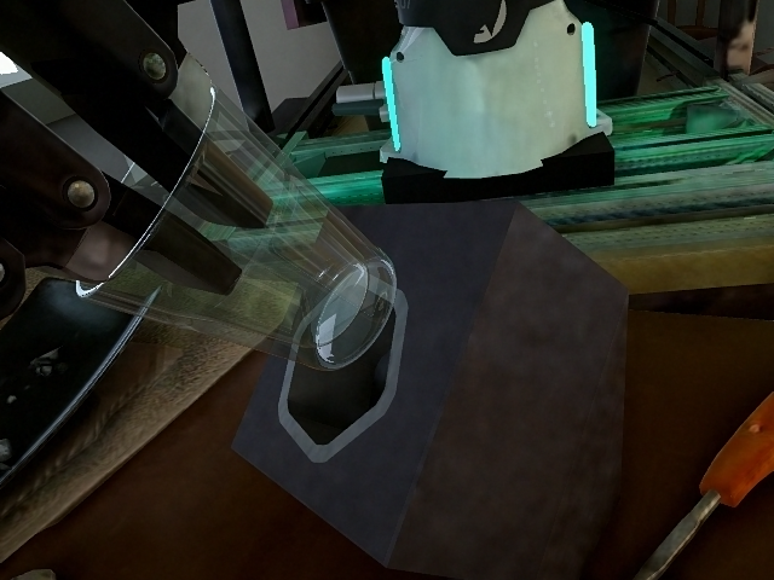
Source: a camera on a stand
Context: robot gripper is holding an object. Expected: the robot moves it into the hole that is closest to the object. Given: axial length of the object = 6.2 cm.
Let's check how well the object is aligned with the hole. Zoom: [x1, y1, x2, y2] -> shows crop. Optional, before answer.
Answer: [100, 20, 570, 490]
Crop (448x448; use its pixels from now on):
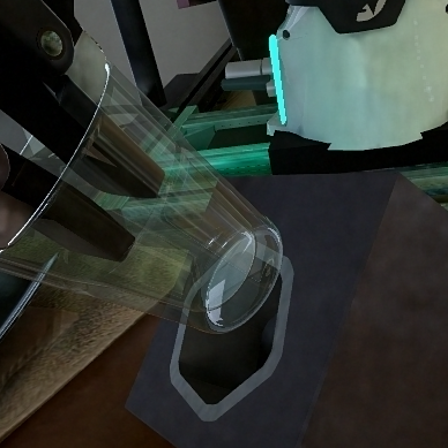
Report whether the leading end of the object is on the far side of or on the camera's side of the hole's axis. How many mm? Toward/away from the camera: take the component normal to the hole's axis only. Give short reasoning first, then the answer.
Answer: Leading end at (240,277), hole at (226,324)
Gap along the axis ≈ 2.6 mm
Pushed straight in, it lands at (247,281)
Its miss has a component of 1.4 px towards the camera
Scale that way ≈ 1.99 px/mm
Offset = 1.4 / 1.99 = 0.7 mm
=> 0.7 mm to the camera's side
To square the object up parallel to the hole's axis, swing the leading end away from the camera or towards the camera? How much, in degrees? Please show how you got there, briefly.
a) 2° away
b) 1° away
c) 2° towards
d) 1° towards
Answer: If it were straight, the object would be seen about 56° from end-on
It's seen about 58° from end-on
Its rear end leans 58 - 56 = 2° away from the camera, so its leading end points towards the camera
=> a
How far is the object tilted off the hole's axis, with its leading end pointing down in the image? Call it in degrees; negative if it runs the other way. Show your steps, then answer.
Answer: Leading end at (240,277)
50 mm back along its center line: (87,186)
If it were straight, that would be at (81,202)
The difference has a component of 17.3 px up in the image
At about 4.22 px/mm, that's 17.3 / 4.22 = 4.1 mm
Its rear end leans asin(4.1 / 50) = 5° that way, so its leading end points down in the image
=> 5
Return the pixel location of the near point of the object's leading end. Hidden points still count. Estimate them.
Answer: (275,290)
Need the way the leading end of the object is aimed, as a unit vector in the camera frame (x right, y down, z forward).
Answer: [0.70, 0.45, 0.56]
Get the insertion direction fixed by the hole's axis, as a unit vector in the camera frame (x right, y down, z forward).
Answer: [0.71, 0.38, 0.59]
